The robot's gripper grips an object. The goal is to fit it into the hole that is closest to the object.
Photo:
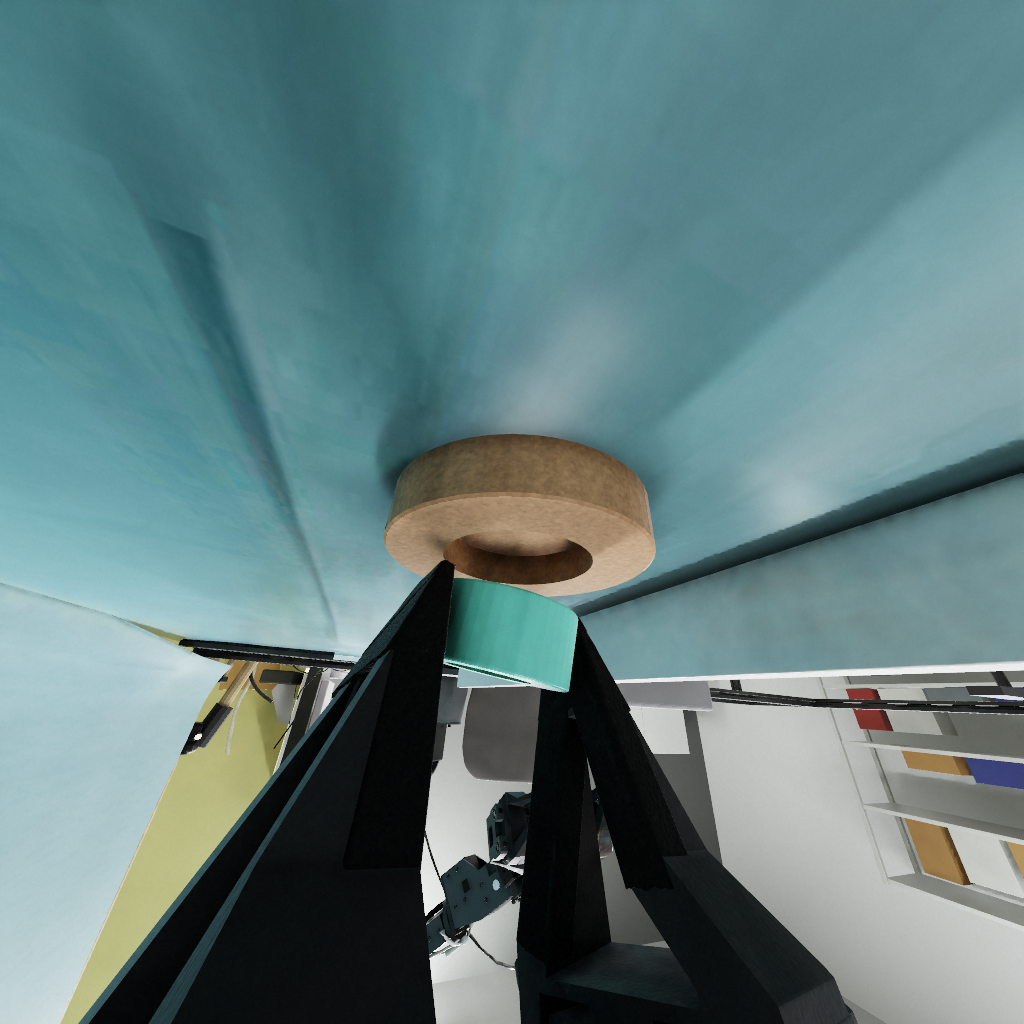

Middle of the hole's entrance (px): (517, 562)
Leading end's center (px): (504, 603)
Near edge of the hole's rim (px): (520, 530)
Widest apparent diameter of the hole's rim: 150 px
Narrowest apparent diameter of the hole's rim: 54 px
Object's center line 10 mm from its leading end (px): (496, 638)
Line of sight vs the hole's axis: 70°
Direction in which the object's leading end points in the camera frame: [0.22, -0.86, 0.45]
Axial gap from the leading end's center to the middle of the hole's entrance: 13.4 mm
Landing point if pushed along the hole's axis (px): (507, 560)

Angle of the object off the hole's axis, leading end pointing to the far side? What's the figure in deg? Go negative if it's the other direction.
-1

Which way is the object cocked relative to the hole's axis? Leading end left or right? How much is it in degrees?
Right, 10°
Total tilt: 10°
